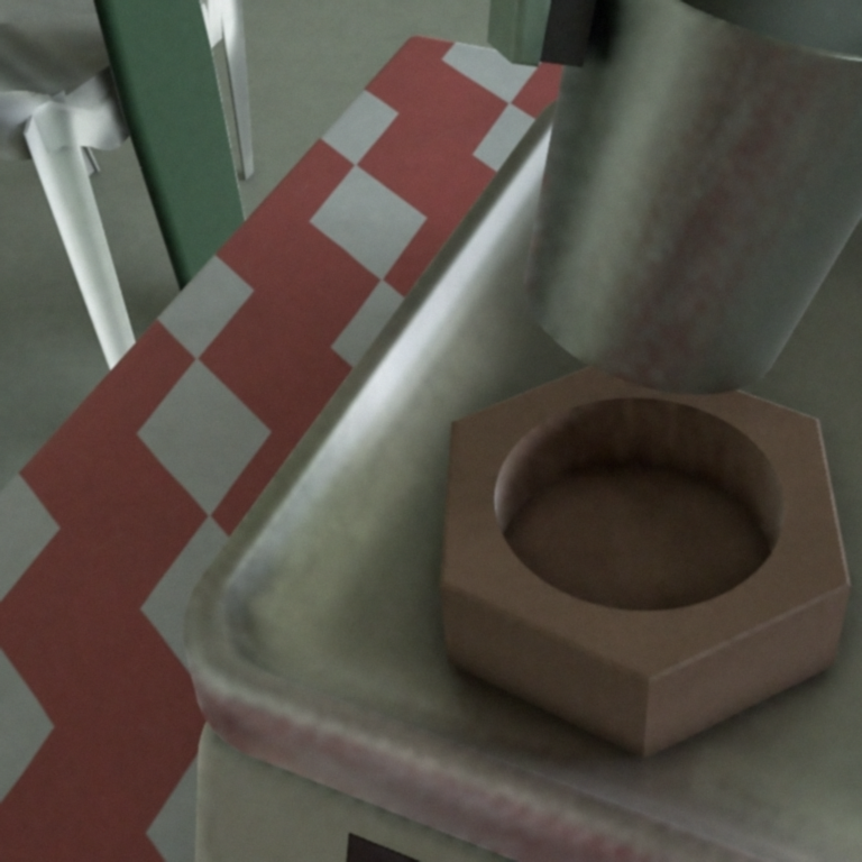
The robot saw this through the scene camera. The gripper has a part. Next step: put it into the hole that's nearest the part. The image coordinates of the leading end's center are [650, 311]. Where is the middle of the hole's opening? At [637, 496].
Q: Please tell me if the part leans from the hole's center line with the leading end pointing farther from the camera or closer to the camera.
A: closer

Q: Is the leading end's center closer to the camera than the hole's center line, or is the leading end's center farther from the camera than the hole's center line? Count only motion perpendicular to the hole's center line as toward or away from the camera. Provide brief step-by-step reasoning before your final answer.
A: Leading end at [650, 311], hole at [637, 496]
Gap along the axis ≈ 29.2 mm
Pushed straight in, it lands at [644, 413]
Its miss has a component of 83.9 px farther from the camera
Scale that way ≈ 3.34 px/mm
Offset = 83.9 / 3.34 = 25.1 mm
So: farther

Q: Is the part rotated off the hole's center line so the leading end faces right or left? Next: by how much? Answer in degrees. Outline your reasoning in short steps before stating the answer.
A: Leading end at [650, 311]
50 mm back along its center line: [731, 94]
If it were straight, that would be at [662, 101]
The difference has a component of 69.7 px right
At about 5.55 px/mm, that's 69.7 / 5.55 = 12.6 mm
Its rear end leans asin(12.6 / 50) = 15° that way, so its leading end points left
So: 15° left

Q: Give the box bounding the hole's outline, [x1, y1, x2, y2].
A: [494, 397, 784, 610]

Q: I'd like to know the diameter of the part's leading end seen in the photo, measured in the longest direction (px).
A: 264

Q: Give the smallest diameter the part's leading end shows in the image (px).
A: 141

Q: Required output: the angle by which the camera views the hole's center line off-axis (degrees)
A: 42

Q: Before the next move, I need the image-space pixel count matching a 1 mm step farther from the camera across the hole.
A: 3.5

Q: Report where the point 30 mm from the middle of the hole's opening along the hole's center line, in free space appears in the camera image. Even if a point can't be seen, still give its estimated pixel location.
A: [643, 392]
